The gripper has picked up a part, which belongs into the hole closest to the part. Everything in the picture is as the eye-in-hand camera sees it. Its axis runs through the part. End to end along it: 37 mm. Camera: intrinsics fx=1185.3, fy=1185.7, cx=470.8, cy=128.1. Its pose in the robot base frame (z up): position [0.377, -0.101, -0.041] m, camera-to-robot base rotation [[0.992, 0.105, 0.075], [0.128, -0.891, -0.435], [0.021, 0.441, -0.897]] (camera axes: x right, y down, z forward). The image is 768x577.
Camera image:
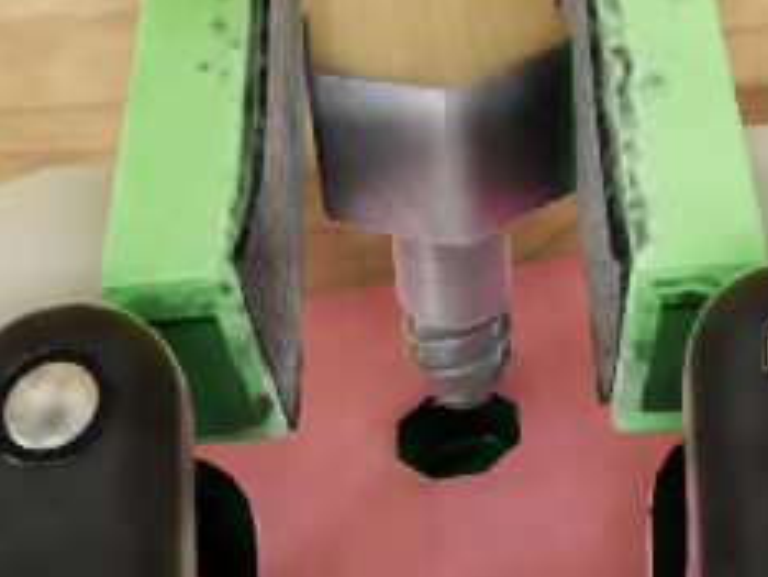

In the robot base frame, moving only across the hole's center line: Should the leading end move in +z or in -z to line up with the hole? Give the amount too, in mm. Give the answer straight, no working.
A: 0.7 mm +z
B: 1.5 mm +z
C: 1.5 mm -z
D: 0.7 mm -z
B

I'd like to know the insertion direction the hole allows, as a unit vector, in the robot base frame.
[0.29, -0.96, -0.03]

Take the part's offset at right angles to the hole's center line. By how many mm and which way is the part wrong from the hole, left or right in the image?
1.2 mm right

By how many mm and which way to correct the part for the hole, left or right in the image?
1.2 mm left

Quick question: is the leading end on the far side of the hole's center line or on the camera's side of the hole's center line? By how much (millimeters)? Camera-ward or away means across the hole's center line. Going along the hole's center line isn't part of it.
1.4 mm to the far side

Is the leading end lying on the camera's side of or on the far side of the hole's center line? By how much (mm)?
1.4 mm to the far side

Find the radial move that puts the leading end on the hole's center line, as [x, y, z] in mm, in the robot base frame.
[-1.0, -0.3, 1.5]

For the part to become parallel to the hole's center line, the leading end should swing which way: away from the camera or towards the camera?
Towards

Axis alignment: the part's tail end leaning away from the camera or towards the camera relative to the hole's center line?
Towards

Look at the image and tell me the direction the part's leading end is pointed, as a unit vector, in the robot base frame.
[0.18, -0.98, -0.05]

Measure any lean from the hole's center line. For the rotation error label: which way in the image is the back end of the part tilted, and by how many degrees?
Right, 6°

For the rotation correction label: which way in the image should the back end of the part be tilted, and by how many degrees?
Left, 6°
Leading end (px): [462, 391]
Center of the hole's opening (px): [456, 424]
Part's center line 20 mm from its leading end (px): [448, 206]
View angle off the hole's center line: 49°
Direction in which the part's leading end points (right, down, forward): [0.06, 0.87, 0.48]
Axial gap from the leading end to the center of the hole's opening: 2.4 mm
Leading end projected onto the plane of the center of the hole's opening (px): [466, 411]
